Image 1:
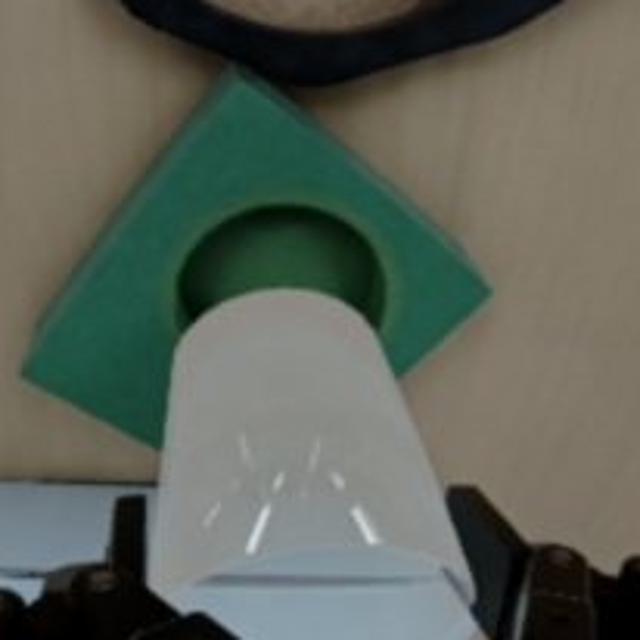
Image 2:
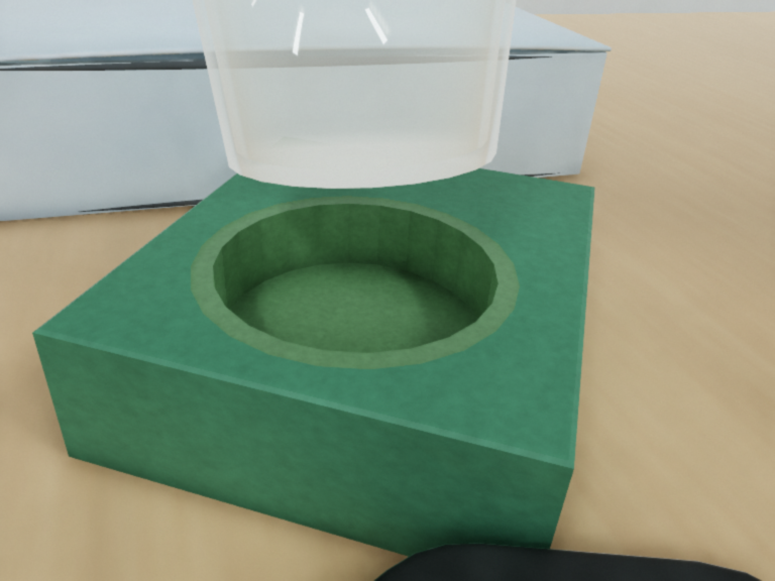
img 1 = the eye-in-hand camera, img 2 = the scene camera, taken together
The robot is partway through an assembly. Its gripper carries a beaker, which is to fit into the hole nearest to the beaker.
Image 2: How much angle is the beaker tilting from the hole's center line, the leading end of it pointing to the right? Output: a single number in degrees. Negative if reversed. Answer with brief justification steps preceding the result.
Leading end at x=362, y=152
30 mm back along its center line: x=356, y=8
If it were straight, that would be at x=367, y=11
The difference has a component of 11.8 px to the left
At about 4.88 px/mm, that's 11.8 / 4.88 = 2.4 mm
Its tail end leans asin(2.4 / 30) = 5° that way, so its leading end points to the right
So: 5
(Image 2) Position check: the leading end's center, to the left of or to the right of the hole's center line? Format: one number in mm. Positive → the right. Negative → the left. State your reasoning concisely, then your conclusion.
Leading end at x=362, y=152, hole at x=357, y=265
Gap along the axis ≈ 24.5 mm
Pushed straight in, it lands at x=358, y=246
Its miss has a component of 1.2 px to the right
Scale that way ≈ 4.15 px/mm
Offset = 1.2 / 4.15 = 0.3 mm
So: 0.3
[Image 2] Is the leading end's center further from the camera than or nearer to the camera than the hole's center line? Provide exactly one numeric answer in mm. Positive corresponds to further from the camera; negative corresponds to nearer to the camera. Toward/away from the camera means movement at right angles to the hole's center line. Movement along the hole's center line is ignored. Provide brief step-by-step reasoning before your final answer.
Image 2: leading end at x=362, y=152, hole at x=357, y=265
Image 1: leading end at x=277, y=370, hole at x=281, y=303
Let g be the gap along the axis, d the offset away from image 2's camera, and s the offset to the right in image 2
s ≈ 0.3 mm
In image 2 it looks 25.6 mm out along the axis: 0.86 g + 0.51 d = 25.6
In image 1 it looks -5.1 mm across the axis (right is positive): -0.54 d - 0.84 s = -5.1
Solving: g = 24.4 mm, d = 9.0 mm
So: 9.0
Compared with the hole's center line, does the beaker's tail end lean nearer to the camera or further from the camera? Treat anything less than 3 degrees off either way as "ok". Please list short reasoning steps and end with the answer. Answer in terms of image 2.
If it were straight, the beaker would be seen about 69° from end-on
It's seen about 77° from end-on
Its tail end leans 77 - 69 = 8° further from the camera, so its leading end points nearer to the camera
So: further
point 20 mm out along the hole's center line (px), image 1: x=288, y=337
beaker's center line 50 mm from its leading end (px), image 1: x=297, y=516
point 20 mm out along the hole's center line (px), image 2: x=359, y=186
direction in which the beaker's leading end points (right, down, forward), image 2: [0.03, 0.91, 0.41]
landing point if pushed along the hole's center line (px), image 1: x=269, y=326
